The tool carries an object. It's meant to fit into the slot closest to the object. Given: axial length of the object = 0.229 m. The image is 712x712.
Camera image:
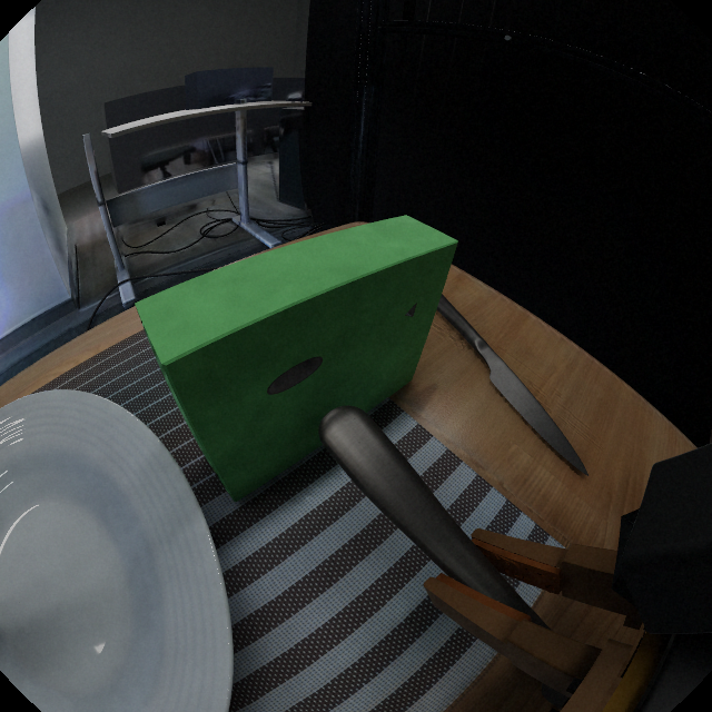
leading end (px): (331, 410)
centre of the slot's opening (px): (295, 375)
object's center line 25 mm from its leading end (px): (377, 466)
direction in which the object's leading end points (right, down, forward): [-0.62, -0.68, 0.38]
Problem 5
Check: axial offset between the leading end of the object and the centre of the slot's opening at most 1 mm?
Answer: no
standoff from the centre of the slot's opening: 17 mm
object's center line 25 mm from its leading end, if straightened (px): (382, 460)
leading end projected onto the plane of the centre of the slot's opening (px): (302, 381)
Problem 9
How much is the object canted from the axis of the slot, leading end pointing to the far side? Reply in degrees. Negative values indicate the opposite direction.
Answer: -6
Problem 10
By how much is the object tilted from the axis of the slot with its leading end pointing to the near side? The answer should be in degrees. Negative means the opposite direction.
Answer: +6
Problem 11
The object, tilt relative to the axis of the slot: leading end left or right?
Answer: right
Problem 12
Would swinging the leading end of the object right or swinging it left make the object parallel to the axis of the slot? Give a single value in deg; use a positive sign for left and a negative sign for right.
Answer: +6
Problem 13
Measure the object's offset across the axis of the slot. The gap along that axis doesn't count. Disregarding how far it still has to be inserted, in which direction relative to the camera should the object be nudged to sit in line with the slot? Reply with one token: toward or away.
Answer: toward
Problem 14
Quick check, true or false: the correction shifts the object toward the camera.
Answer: True
